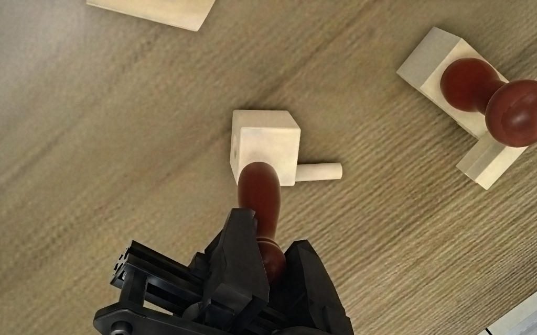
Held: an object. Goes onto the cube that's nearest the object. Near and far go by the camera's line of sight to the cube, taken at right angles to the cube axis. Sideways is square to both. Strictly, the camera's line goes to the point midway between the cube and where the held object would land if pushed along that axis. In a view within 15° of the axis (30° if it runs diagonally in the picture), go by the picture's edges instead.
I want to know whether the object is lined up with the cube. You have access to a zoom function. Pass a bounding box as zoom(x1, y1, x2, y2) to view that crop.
zoom(150, 60, 370, 280)
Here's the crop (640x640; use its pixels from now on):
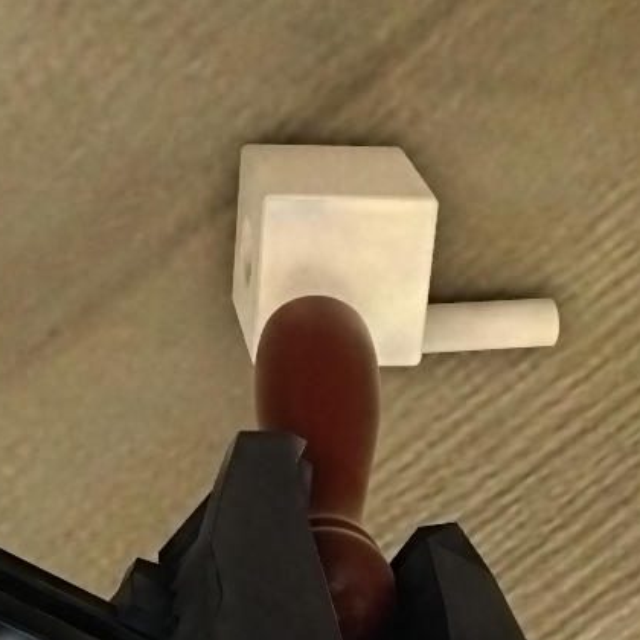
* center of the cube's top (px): [345, 287]
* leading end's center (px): [315, 341]
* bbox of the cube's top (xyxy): [252, 199, 441, 370]
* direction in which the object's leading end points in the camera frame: [-0.03, -0.48, 0.87]
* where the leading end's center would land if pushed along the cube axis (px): [303, 311]
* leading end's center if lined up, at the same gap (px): [359, 316]
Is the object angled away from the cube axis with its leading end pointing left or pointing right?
right
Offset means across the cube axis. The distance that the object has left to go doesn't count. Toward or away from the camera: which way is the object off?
Away from the camera
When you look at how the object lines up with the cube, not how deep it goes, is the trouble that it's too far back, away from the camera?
Yes
